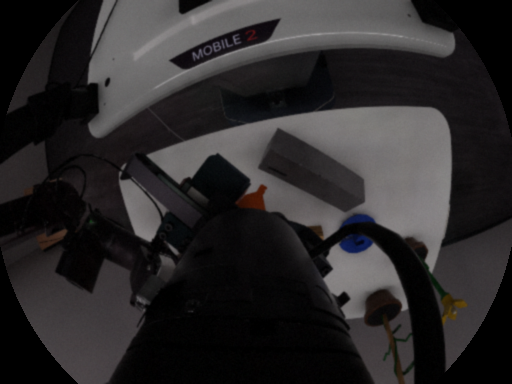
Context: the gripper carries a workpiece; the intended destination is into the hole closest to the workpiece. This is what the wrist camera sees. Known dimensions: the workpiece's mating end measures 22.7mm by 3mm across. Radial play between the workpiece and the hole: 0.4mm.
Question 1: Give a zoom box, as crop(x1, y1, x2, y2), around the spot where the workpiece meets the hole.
crop(210, 130, 310, 230)
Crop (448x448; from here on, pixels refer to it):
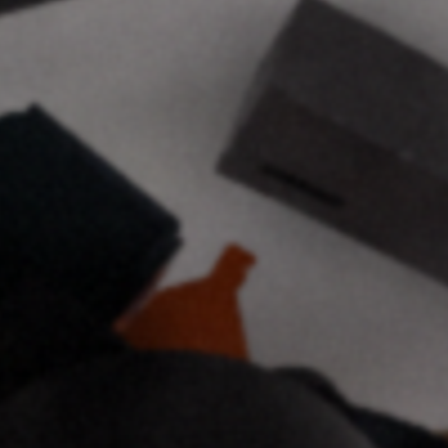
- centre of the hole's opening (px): (302, 185)
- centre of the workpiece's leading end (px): (242, 251)
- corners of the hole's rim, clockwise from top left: (264, 161), (345, 202), (338, 209), (258, 169)
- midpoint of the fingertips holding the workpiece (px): (176, 352)
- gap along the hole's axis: 22.9 mm
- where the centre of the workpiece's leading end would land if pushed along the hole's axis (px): (266, 182)
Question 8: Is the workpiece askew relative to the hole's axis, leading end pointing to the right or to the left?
right
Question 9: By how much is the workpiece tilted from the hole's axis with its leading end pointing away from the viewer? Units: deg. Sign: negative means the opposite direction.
3
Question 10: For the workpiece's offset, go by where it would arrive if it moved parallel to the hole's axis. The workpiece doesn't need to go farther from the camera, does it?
No, it doesn't.
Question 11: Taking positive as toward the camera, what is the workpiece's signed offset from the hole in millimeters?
-3.2 mm
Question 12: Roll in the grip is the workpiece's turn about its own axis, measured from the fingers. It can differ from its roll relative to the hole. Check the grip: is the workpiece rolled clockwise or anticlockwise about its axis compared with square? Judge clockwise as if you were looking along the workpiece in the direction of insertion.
anticlockwise
